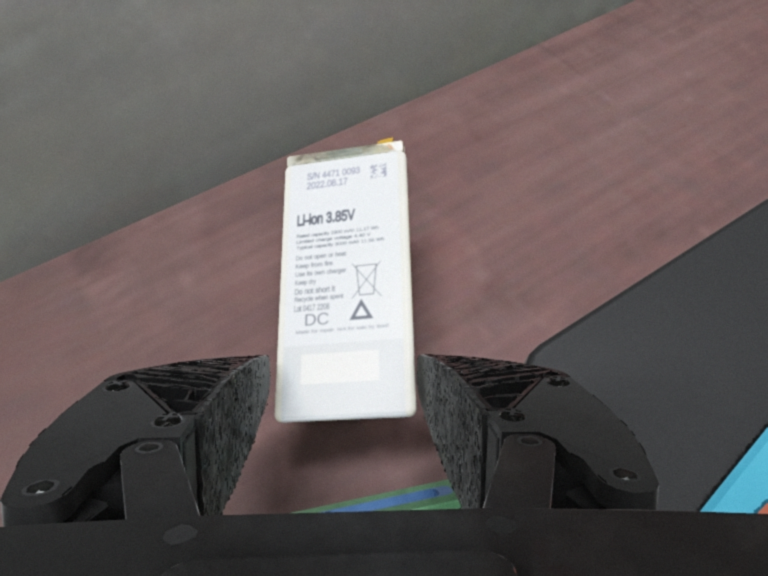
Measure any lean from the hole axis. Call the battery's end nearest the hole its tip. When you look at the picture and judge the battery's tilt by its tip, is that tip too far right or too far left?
The tip is too far left.

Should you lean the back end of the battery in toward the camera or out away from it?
toward

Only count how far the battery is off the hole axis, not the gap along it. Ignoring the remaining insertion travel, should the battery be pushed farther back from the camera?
Yes.

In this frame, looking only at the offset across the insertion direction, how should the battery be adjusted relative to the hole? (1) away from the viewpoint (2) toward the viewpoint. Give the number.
1
